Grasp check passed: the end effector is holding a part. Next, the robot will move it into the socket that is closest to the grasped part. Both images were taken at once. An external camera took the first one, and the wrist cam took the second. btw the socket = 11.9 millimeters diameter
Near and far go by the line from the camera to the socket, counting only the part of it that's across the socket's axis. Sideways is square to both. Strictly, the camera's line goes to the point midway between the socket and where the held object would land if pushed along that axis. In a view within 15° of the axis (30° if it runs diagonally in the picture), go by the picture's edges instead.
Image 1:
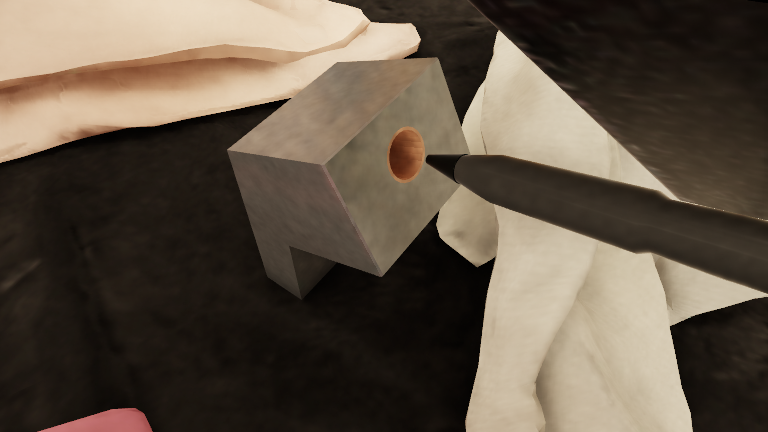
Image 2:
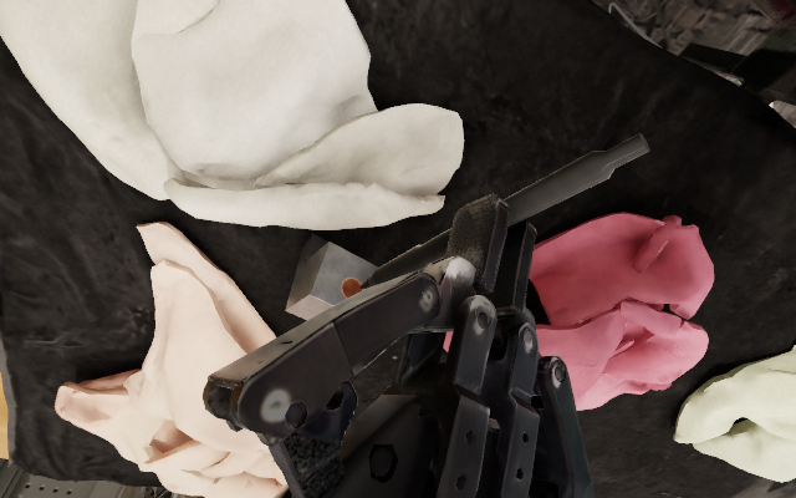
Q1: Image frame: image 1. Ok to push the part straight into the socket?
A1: Not yet. Swing the part's rear end 7° toward the top of the picture, pivoting on its leading end. Shift the part 1.8 mm further from the camera. Then guide it straight in.
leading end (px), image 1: (428, 159)
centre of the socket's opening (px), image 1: (406, 155)
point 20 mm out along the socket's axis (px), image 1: (476, 163)
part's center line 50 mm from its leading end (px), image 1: (654, 224)
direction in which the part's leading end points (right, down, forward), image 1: [-0.68, -0.28, 0.67]
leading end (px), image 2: (361, 287)
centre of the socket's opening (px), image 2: (352, 289)
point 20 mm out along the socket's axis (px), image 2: (369, 278)
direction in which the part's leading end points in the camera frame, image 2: [-0.63, 0.36, 0.68]
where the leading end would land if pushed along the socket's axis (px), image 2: (354, 291)
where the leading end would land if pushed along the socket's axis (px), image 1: (401, 155)
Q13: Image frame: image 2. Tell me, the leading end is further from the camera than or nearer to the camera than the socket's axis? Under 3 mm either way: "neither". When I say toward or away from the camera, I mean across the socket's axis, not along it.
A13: neither
